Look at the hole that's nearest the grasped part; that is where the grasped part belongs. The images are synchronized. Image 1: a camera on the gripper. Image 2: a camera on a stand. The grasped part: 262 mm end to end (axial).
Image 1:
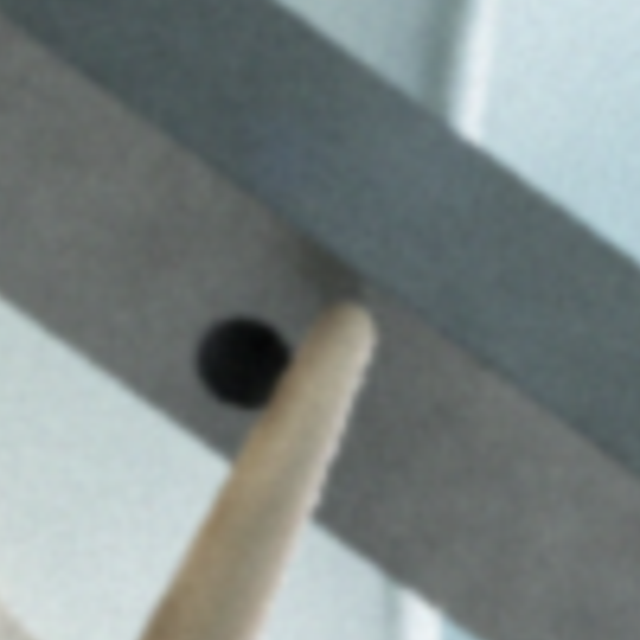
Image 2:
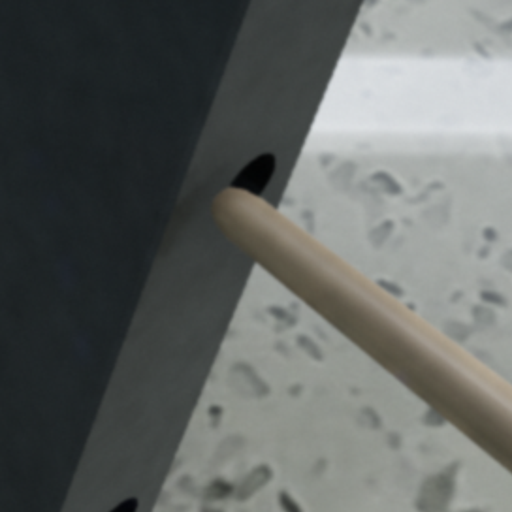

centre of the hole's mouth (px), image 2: [247, 186]

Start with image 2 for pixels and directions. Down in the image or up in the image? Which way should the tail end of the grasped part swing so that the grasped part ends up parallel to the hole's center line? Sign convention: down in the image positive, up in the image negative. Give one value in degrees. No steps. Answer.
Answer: 1

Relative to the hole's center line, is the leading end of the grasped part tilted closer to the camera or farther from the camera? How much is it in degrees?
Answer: farther, 8°
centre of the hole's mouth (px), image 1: [244, 363]
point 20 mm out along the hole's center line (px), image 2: [451, 352]
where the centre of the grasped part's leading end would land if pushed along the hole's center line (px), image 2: [199, 182]
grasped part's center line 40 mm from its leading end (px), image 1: [247, 541]
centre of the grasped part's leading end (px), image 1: [348, 322]
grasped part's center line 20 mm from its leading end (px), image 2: [427, 362]
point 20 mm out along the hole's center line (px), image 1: [143, 468]
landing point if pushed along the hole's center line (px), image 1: [357, 312]

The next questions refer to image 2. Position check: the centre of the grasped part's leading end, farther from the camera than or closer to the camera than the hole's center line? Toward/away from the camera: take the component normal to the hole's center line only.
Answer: closer

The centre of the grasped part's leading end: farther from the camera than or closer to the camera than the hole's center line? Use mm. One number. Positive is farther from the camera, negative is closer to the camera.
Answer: -7.9
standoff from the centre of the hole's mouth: 2.0 mm
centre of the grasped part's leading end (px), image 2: [219, 198]
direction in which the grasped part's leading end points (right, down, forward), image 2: [-0.74, -0.55, 0.39]
